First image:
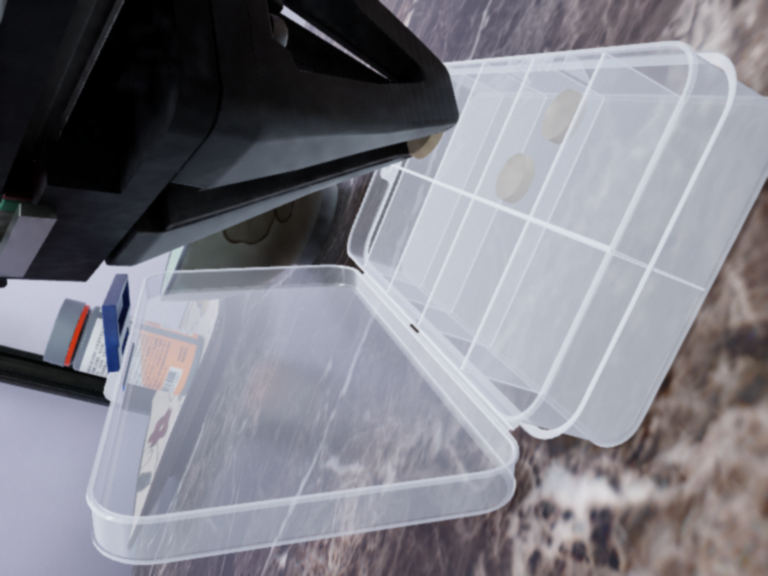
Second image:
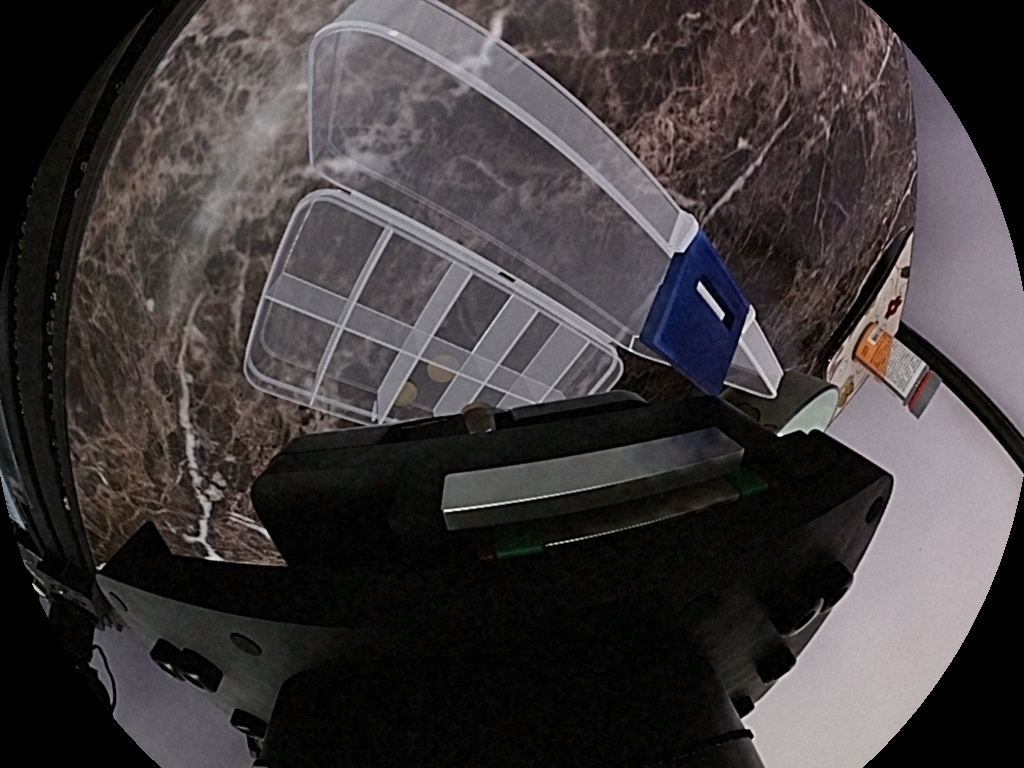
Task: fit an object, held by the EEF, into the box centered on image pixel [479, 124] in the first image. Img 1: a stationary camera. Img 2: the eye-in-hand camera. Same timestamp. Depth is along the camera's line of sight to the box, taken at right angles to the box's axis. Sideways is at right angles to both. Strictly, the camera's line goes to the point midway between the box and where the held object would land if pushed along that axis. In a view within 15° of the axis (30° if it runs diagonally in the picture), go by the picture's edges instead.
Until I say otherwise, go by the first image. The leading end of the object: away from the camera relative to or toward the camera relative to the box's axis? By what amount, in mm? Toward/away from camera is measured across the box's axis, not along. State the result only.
away, 14.0 mm
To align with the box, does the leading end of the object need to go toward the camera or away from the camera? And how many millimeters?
toward, 14.0 mm
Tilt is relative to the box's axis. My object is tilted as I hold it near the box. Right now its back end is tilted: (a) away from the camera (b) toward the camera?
b
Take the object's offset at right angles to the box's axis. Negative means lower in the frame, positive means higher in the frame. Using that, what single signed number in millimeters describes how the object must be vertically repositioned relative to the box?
+7.6 mm
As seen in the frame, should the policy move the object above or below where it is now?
Above
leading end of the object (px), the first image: [433, 140]
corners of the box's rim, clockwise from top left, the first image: [484, 62], [532, 58], [473, 194], [434, 179]
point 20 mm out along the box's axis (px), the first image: [402, 88]
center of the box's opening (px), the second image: [430, 406]
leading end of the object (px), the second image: [477, 411]
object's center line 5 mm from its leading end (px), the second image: [478, 421]
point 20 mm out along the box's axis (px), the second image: [439, 449]
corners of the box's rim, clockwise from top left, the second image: [419, 359], [482, 384], [440, 443], [380, 426]
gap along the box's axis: 3.5 mm
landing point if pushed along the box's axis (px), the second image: [475, 405]
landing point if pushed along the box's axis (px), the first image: [445, 145]
